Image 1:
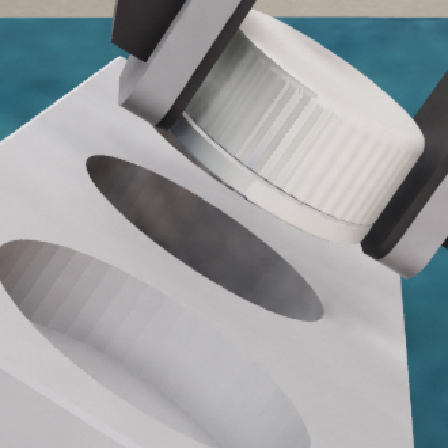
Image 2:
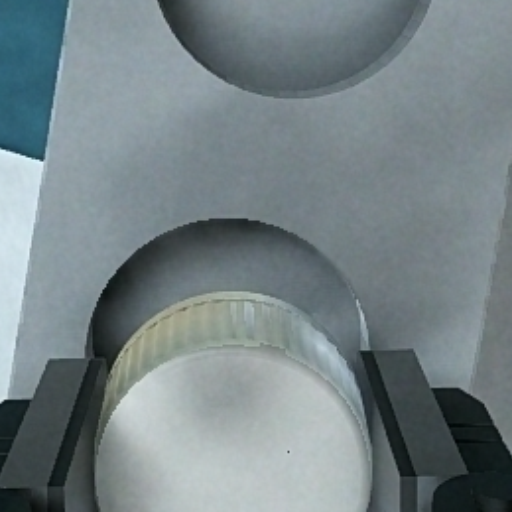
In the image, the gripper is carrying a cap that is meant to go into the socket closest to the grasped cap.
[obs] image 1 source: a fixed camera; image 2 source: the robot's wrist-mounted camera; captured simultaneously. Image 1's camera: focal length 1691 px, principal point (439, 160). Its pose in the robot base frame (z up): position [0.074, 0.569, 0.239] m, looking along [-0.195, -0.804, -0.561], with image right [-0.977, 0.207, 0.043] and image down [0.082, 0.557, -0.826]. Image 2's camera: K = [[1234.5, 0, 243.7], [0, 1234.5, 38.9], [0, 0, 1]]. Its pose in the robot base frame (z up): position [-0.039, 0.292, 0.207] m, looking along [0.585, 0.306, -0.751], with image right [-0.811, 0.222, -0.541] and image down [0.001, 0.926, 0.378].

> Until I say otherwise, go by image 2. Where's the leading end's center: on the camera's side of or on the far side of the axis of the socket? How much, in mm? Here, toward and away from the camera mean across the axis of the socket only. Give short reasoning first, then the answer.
Image 2: leading end at (232, 415), socket at (227, 358)
Image 1: leading end at (261, 171), socket at (207, 236)
Let g be the gap along the axis, d the offset away from image 2's camera, and s the offset to the right in image 2
s ≈ 0.3 mm
In image 2 it looks 6.9 mm out along the axis: 0.31 g + 0.95 d = 6.9
In image 1 it looks 11.3 mm out along the axis: 0.97 g - 0.22 d + 0.05 s = 11.3
Solving: g = 12.4 mm, d = 3.2 mm
Final answer: far side, 3.2 mm
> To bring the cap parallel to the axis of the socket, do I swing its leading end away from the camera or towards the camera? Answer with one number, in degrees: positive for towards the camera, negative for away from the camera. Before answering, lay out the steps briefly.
If it were straight, the cap would be seen about 20° from end-on
It's seen about 24° from end-on
Its rear end leans 24 - 20 = 4° away from the camera, so its leading end points towards the camera
Final answer: -4
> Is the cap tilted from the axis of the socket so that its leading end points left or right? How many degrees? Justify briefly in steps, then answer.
Leading end at (232, 415)
10 mm back along its center line: (232, 452)
If it were straight, that would be at (233, 446)
The difference has a component of 0.8 px left
At about 8.52 px/mm, that's 0.8 / 8.52 = 0.1 mm
Its rear end leans asin(0.1 / 10) = 1° that way, so its leading end points right
Final answer: right, 1 degree
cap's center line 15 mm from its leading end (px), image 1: (324, 81)
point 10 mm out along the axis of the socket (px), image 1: (247, 177)
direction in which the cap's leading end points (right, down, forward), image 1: [-0.57, 0.80, 0.18]
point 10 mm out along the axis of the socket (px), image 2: (228, 384)
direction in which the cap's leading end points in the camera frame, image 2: [-0.02, -0.13, 0.99]
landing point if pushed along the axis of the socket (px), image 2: (231, 382)
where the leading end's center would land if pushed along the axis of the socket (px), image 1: (211, 245)
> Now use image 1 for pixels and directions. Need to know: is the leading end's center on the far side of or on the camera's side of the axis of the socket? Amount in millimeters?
camera's side, 3.1 mm
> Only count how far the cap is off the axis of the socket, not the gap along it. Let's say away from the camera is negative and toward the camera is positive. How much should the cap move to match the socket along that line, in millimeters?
-3.1 mm
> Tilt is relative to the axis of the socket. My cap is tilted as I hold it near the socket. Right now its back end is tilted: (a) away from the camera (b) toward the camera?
b
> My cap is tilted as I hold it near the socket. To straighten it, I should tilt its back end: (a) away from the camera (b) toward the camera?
a
